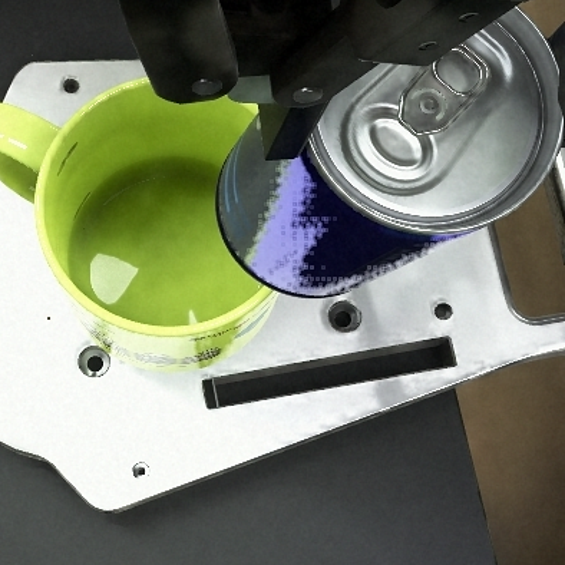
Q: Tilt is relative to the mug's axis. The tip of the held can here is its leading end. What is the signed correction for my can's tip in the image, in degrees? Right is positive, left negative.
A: 7.5°

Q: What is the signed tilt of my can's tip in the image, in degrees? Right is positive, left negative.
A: -7.5°

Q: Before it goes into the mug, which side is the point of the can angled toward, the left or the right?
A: It's angled toward the left.

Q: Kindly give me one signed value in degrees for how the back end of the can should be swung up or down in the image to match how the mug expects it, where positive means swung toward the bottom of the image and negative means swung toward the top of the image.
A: -3.8°

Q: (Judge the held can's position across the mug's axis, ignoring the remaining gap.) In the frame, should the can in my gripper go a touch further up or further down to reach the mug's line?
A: up

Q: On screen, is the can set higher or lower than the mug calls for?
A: lower

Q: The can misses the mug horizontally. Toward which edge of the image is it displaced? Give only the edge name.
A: right
